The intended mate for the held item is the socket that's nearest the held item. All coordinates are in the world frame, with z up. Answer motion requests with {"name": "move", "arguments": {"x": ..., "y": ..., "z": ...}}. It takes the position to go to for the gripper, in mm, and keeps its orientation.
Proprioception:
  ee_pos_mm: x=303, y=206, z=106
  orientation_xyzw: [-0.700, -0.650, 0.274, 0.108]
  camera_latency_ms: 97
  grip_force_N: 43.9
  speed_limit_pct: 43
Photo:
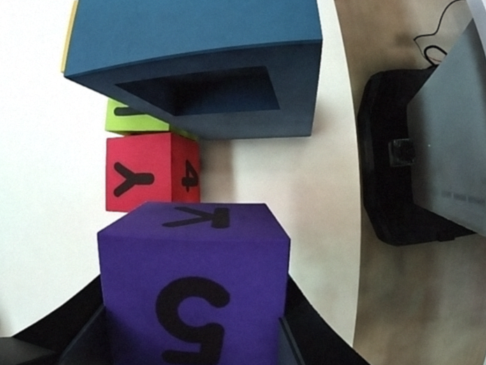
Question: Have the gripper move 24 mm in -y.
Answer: {"name": "move", "arguments": {"x": 303, "y": 182, "z": 106}}
